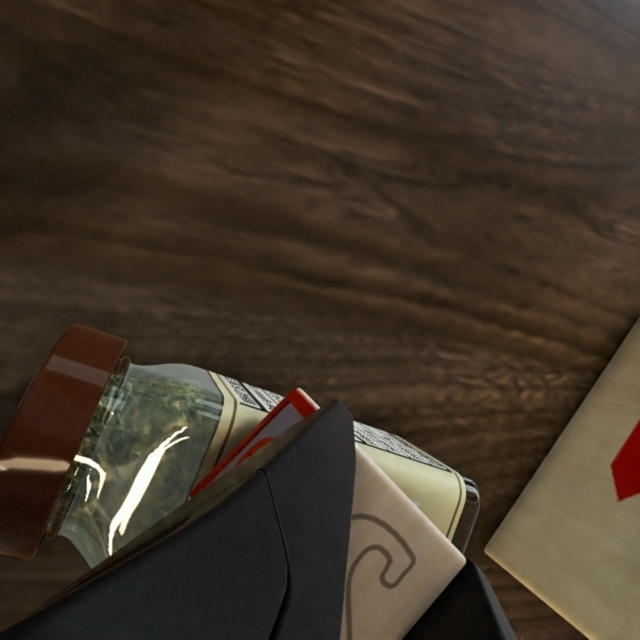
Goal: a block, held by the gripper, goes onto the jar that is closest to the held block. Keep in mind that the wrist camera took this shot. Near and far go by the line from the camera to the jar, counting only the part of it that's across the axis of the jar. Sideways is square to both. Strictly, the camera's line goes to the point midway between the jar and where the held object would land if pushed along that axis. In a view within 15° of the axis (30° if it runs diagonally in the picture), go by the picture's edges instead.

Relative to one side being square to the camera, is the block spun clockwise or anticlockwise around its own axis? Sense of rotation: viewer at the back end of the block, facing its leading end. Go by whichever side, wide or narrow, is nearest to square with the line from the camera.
Anticlockwise
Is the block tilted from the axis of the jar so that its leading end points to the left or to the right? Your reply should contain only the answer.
Right
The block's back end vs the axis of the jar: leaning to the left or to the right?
Left
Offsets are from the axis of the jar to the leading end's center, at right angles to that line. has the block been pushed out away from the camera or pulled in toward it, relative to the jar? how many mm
pulled in toward the camera, 9 mm
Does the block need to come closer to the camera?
No.
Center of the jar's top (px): (297, 528)
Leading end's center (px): (294, 486)
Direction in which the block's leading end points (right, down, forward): [-0.29, -0.09, 0.95]
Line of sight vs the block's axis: 28.9 degrees
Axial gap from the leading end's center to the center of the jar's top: 0.2 cm
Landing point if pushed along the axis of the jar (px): (292, 483)
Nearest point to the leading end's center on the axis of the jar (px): (299, 532)
